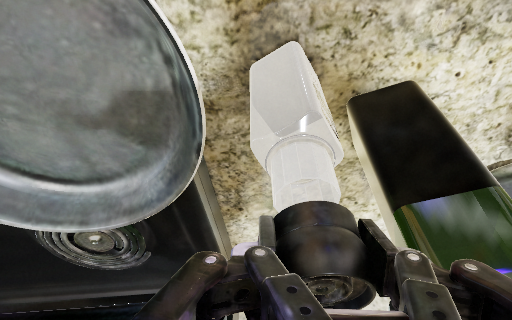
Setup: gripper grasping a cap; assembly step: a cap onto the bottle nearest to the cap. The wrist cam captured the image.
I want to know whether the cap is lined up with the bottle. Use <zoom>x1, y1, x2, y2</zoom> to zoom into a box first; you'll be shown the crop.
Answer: <zoom>200, 90, 430, 320</zoom>
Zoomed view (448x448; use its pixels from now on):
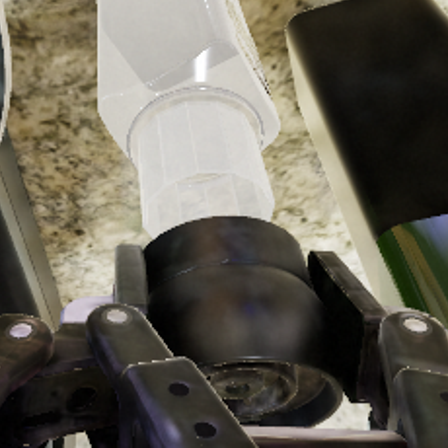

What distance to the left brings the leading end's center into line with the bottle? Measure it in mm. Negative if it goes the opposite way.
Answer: 0.3

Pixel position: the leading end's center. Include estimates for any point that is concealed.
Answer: (218, 268)

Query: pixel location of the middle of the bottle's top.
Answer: (207, 214)

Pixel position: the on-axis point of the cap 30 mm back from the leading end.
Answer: (234, 369)

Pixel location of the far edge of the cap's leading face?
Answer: (226, 311)

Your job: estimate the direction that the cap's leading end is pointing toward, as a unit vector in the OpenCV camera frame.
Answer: [0.00, -0.68, 0.74]

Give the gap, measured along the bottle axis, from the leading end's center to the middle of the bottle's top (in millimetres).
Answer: 21.5 mm

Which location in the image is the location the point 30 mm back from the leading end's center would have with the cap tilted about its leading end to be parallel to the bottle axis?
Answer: (236, 369)

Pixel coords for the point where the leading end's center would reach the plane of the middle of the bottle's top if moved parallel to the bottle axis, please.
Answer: (207, 210)
